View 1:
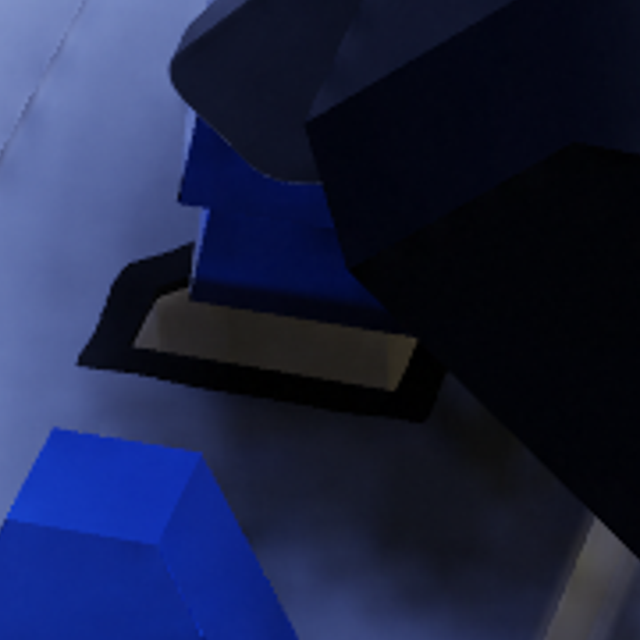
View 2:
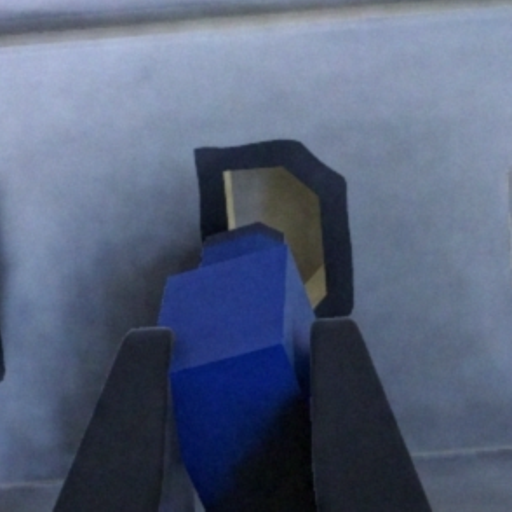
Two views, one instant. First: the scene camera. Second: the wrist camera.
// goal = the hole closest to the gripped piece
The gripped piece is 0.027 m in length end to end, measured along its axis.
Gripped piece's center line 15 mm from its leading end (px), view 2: (260, 379)
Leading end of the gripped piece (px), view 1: (318, 279)
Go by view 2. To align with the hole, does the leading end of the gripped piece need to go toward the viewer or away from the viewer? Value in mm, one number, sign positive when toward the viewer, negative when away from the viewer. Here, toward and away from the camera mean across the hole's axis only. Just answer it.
2.9
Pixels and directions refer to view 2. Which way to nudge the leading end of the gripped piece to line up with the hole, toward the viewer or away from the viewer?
Toward
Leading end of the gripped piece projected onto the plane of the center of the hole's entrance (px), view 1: (320, 340)
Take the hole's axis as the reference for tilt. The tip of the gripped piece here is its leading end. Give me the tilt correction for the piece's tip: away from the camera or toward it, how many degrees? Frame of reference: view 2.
Away from the camera, 12°
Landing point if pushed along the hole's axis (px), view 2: (268, 278)
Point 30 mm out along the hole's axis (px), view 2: (270, 361)
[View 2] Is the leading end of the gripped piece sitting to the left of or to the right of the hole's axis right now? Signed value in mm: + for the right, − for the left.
-0.5
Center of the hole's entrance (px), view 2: (274, 252)
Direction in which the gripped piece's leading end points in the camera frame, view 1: [-0.19, 0.72, 0.67]
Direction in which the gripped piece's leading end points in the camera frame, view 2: [0.02, -0.42, 0.91]
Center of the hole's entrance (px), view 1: (284, 325)
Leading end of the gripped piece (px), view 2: (267, 294)
